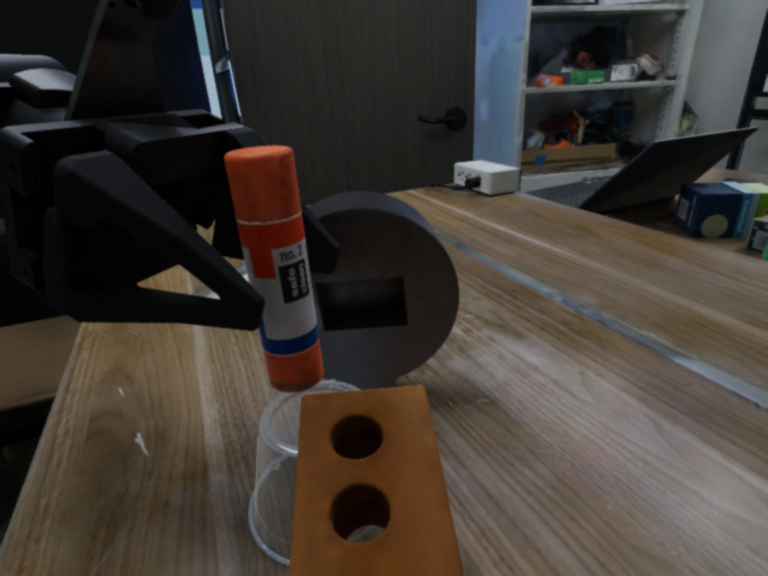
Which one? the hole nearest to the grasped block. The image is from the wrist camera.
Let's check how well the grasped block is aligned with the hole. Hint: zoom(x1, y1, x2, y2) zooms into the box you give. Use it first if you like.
zoom(180, 186, 570, 576)
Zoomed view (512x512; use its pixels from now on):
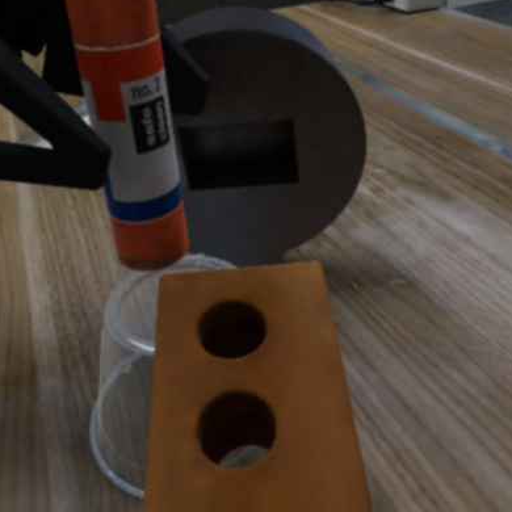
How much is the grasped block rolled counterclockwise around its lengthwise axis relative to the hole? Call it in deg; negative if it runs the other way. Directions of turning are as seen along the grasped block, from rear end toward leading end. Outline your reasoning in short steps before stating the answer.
Across its leading end, its midline runs from (165, 302) to (326, 289)
Matched to the hole, that would run from (165, 302) to (326, 289)
So it's rolled about 0°
=> 0
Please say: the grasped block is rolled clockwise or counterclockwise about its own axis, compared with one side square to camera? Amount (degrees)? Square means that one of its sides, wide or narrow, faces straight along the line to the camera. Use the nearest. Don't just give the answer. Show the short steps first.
Across its leading end, its midline runs from (165, 302) to (326, 289)
Square to the camera, that would run from (165, 302) to (326, 289)
So it's rolled about 0°
=> 0 degrees
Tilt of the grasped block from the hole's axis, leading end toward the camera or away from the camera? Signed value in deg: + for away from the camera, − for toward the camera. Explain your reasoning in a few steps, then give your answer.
If it were straight, the grasped block would be seen about 39° from end-on
It's seen about 53° from end-on
Its rear end leans 53 - 39 = 14° away from the camera, so its leading end points toward the camera
=> -14
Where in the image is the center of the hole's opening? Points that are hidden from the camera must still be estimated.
(239, 155)
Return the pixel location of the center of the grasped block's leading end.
(246, 296)
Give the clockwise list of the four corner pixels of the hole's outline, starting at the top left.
(177, 126), (297, 118), (299, 182), (184, 191)
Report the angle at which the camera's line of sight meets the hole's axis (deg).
26 degrees
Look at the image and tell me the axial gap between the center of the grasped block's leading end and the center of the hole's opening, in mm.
103.1 mm
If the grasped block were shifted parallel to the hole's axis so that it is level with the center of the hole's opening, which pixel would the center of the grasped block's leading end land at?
(238, 154)
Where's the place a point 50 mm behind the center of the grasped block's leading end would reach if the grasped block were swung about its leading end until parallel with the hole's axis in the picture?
(253, 428)
